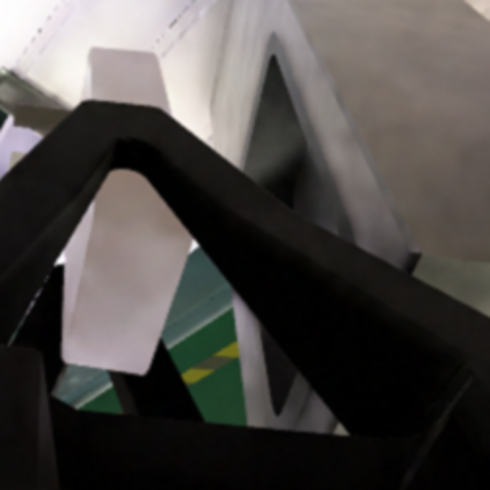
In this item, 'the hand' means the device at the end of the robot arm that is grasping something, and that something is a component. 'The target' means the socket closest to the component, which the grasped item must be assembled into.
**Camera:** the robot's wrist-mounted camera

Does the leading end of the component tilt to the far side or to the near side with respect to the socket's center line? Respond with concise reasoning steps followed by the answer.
If it were straight, the component would be seen about 87° from end-on
It's seen about 78° from end-on
Its back end leans 87 - 78 = 9° to the near side, so its leading end points to the far side
Answer: Far side
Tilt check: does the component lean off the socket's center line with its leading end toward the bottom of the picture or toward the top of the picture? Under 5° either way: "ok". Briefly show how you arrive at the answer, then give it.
Leading end at (151, 194)
10 mm back along its center line: (100, 188)
If it were straight, that would be at (99, 188)
The difference has a component of 0.0 px toward the bottom of the picture
At about 5.19 px/mm, that's 0.0 / 5.19 = 0.0 mm
Its back end leans asin(0.0 / 10) = 0° that way
Answer: ok
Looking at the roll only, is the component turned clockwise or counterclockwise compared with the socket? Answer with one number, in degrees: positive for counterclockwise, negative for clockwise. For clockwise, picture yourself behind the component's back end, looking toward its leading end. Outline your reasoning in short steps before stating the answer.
Across its leading end, its midline runs from (132, 261) to (173, 114)
Matched to the socket, that would run from (132, 260) to (173, 115)
So it's rolled about 1° counterclockwise
Answer: +1
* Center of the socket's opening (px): (273, 212)
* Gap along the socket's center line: 23.0 mm
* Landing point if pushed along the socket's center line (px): (273, 209)
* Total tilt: 10°
